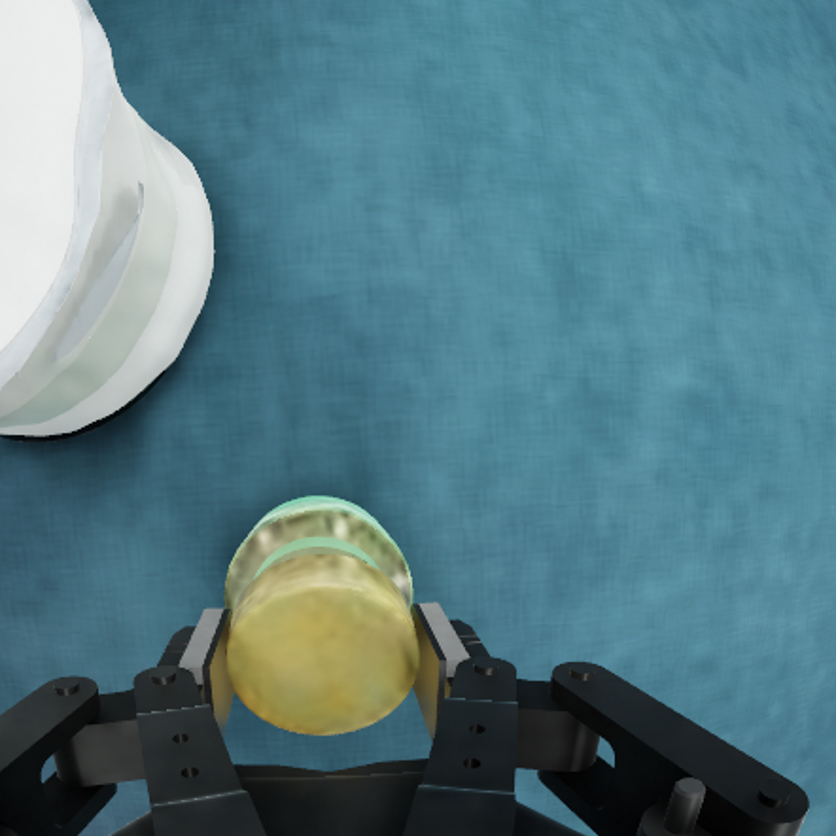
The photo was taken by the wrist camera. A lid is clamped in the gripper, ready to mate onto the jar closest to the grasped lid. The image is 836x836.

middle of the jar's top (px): [319, 619]
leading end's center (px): [321, 633]
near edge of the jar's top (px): [317, 546]
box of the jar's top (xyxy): [244, 546, 394, 687]
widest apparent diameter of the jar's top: 152 px
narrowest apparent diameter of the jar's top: 141 px
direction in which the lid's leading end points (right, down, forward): [-0.02, -0.36, 0.93]
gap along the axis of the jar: 12 mm
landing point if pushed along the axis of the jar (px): [321, 617]
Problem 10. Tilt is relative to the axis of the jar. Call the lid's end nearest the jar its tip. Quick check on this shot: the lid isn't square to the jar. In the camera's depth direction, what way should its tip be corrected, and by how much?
Away from the camera, 15°
